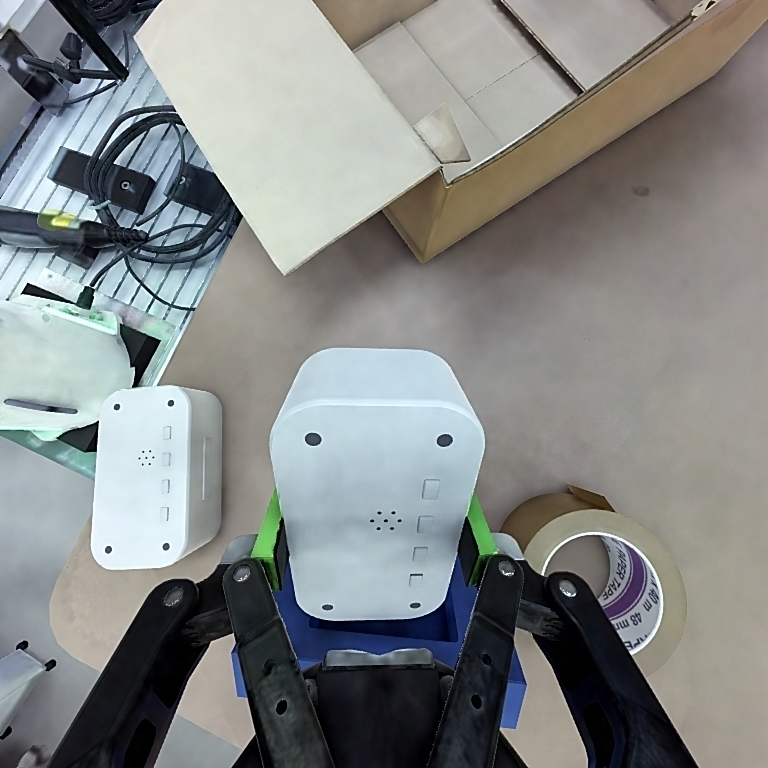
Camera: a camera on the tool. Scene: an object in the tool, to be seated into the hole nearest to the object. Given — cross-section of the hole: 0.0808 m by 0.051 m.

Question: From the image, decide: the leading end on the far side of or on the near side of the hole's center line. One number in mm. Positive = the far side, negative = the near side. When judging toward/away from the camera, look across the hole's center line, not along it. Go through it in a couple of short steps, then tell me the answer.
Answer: Leading end at (370, 576), hole at (385, 590)
Gap along the axis ≈ 12.7 mm
Pushed straight in, it lands at (370, 593)
Its miss has a component of 3.7 px to the near side
Scale that way ≈ 1.55 px/mm
Offset = 3.7 / 1.55 = 2.4 mm
Final answer: -2.4

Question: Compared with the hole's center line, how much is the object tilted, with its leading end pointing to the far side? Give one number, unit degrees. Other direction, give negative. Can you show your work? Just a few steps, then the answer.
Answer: If it were straight, the object would be seen about 41° from end-on
It's seen about 29° from end-on
Its back end leans 41 - 29 = 12° to the near side, so its leading end points to the far side
Final answer: 12

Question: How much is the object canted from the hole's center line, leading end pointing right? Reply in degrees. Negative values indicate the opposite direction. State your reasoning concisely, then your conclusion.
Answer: Leading end at (370, 576)
50 mm back along its center line: (373, 521)
If it were straight, that would be at (373, 505)
The difference has a component of 1.0 px right
At about 1.89 px/mm, that's 1.0 / 1.89 = 0.5 mm
Its back end leans asin(0.5 / 50) = 1° that way, so its leading end points left
Final answer: -1

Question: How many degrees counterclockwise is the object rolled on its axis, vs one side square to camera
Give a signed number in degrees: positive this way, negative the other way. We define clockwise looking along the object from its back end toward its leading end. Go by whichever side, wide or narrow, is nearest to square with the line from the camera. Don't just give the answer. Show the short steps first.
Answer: Across its leading end, its midline runs from (329, 577) to (411, 576)
Square to the camera, that would run from (329, 575) to (411, 578)
So it's rolled about 3° counterclockwise
Final answer: 3

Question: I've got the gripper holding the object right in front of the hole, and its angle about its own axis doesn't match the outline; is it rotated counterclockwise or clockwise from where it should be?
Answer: It's rotated 7° counterclockwise from where it should be.

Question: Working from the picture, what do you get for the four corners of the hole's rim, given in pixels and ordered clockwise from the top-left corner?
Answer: (329, 550), (446, 561), (459, 643), (307, 627)

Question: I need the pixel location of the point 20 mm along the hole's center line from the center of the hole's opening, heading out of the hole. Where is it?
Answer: (386, 564)

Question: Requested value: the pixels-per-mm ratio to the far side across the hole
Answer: 1.5
